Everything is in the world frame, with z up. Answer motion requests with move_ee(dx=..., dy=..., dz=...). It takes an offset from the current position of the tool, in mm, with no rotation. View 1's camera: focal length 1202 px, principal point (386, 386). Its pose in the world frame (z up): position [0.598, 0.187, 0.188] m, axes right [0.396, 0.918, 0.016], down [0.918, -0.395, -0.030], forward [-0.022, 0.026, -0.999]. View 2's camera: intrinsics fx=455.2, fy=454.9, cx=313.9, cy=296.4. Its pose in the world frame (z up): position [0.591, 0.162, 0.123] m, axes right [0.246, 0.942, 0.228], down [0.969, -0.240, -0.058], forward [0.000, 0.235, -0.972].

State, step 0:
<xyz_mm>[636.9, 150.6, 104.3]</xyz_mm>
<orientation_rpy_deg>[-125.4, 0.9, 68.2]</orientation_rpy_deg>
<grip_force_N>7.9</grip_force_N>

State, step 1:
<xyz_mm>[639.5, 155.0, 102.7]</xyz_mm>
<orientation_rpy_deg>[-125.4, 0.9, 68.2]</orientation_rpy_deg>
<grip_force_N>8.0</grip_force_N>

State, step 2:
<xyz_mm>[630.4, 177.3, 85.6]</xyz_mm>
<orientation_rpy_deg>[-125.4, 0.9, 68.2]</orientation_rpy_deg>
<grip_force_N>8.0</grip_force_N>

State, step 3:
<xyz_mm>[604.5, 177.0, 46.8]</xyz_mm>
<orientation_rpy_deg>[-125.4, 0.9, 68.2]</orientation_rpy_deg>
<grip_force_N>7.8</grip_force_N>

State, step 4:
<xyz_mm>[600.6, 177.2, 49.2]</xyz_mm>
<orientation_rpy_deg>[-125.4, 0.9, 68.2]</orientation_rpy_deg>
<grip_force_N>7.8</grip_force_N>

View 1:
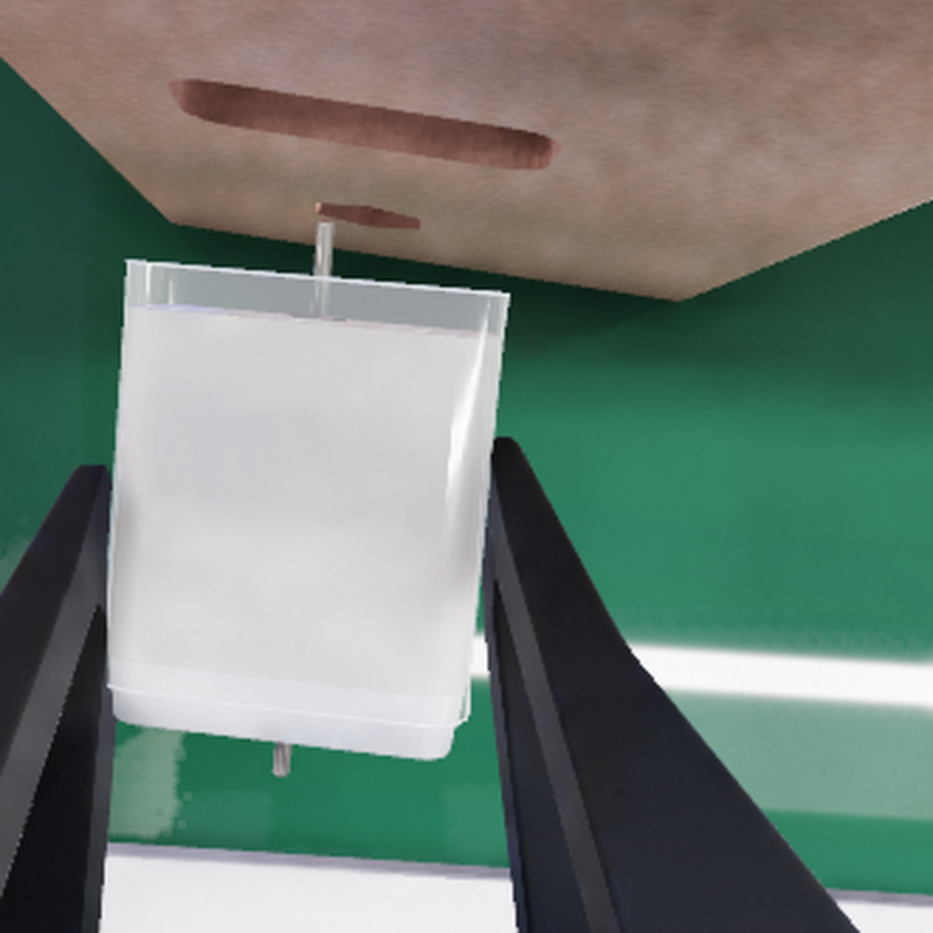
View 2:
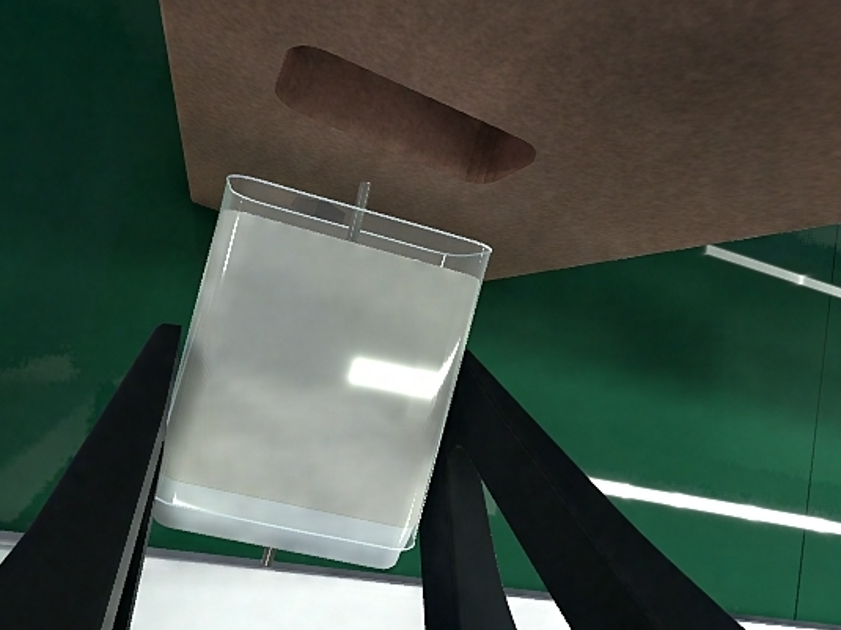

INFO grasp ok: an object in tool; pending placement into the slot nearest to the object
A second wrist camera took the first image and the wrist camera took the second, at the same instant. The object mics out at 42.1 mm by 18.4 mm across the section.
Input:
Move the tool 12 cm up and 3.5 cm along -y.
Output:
move_ee(dx=0.0, dy=-35.0, dz=120.0)
